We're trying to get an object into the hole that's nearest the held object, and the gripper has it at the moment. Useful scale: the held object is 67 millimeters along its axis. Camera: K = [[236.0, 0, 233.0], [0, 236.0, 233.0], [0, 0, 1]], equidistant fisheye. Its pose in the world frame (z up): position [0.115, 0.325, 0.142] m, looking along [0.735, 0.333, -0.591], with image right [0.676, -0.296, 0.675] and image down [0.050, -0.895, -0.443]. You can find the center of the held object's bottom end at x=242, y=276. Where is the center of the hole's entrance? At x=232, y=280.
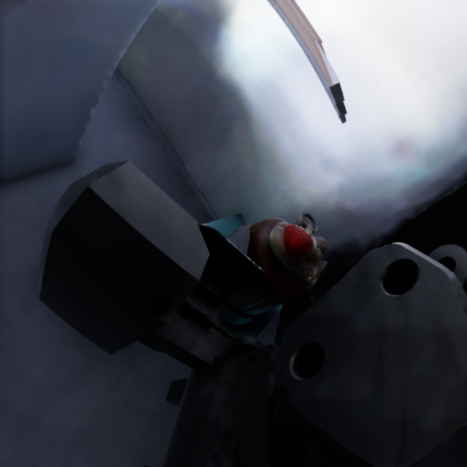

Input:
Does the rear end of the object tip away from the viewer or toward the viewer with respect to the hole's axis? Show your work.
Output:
If it were straight, the object would be seen about 51° from end-on
It's seen about 46° from end-on
Its rear end leans 51 - 46 = 5° toward the viewer, so its leading end points away from the viewer
Answer: Toward
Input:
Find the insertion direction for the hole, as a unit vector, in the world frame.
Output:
[0.00, 0.00, -1.00]
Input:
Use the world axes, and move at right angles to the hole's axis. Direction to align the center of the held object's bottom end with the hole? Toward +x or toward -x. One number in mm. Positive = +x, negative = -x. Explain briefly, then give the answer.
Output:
Move toward the bottom of the picture ≈ -0.7 mm, along [0.20, -0.98, 0.00]
Move away from the viewer ≈ -7.0 mm, along [0.98, 0.20, 0.00]
x: -0.7 × 0.2 + -7.0 × 0.98 = -7.0 mm
Answer: -7.0
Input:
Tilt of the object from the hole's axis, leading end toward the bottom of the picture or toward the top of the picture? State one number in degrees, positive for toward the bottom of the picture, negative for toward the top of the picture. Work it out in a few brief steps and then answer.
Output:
Leading end at x=242, y=276
50 mm back along its center line: x=296, y=250
If it were straight, that would be at x=299, y=249
The difference has a component of 0.4 px toward the bottom of the picture
At about 1.62 px/mm, that's 0.4 / 1.62 = 0.2 mm
Its rear end leans asin(0.2 / 50) = 0° that way
Answer: 0
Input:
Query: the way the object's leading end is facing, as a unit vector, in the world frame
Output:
[0.08, 0.02, -1.00]
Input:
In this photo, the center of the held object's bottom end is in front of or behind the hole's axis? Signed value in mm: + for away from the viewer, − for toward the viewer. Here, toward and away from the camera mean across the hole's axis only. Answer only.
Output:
7.0
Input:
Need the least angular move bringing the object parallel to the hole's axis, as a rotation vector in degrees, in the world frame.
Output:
[-1, 4, 0]
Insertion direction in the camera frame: [-0.67, 0.44, 0.59]
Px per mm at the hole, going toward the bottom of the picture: 1.4
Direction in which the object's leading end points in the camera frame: [-0.63, 0.43, 0.65]
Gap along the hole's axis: 4.3 mm
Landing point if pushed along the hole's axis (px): x=238, y=278
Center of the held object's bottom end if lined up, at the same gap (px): x=236, y=278
